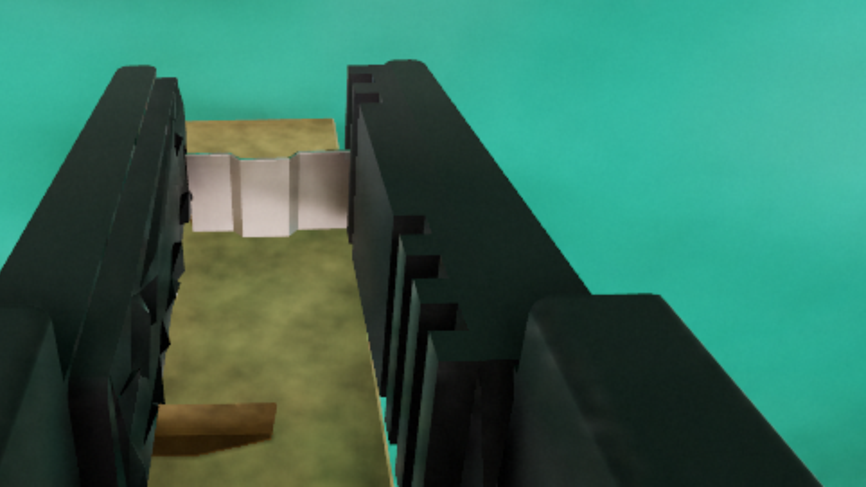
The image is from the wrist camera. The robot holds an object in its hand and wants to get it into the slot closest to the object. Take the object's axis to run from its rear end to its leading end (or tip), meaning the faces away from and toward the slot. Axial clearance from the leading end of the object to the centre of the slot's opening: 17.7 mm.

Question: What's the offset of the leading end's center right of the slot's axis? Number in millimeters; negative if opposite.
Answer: 10.6

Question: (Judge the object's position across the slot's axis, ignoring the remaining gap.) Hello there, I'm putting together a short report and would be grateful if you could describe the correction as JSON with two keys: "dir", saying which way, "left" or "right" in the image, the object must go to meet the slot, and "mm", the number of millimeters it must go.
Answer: {"dir": "left", "mm": 10.6}

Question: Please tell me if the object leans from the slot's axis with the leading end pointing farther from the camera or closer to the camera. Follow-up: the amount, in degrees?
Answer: 0°

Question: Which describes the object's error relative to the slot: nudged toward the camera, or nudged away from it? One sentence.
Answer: It's nudged away from the camera.
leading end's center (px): (272,225)
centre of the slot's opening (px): (182,429)
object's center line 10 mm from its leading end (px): (272,150)
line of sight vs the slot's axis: 30°
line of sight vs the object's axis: 44°
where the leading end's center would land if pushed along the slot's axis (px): (273,332)
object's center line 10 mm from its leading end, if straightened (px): (272,150)
